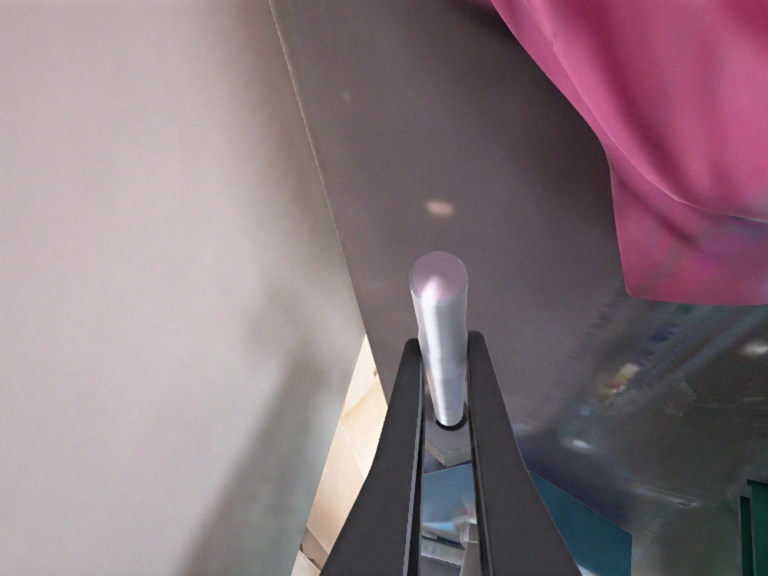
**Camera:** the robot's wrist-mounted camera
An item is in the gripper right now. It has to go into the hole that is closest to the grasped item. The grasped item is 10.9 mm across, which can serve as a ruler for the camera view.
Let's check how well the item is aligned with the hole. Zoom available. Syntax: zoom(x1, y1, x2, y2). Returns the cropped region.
zoom(390, 360, 490, 460)
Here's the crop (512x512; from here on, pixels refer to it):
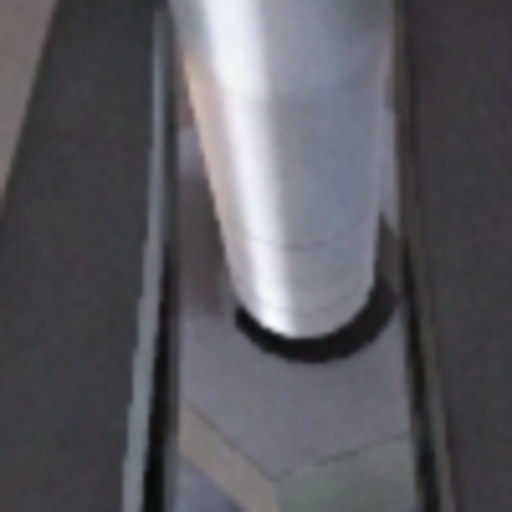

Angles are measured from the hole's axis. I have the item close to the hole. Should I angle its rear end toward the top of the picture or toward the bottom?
Top

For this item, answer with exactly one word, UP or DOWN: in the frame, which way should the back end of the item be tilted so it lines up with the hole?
UP

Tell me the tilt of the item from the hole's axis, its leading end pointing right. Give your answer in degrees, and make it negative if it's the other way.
-1

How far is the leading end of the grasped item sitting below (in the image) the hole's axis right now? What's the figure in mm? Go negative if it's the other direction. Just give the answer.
0.1

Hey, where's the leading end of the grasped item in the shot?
[302, 265]

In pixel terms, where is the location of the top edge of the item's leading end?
[298, 193]

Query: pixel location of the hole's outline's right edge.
[404, 267]

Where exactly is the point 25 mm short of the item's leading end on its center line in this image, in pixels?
[297, 206]

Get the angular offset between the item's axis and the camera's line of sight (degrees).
9

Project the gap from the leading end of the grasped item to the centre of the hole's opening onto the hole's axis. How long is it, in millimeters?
Unclear from nearly end-on: probably 0 to 7 mm. A look from the side would settle it.

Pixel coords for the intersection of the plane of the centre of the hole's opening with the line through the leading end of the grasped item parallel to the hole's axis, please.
[303, 272]
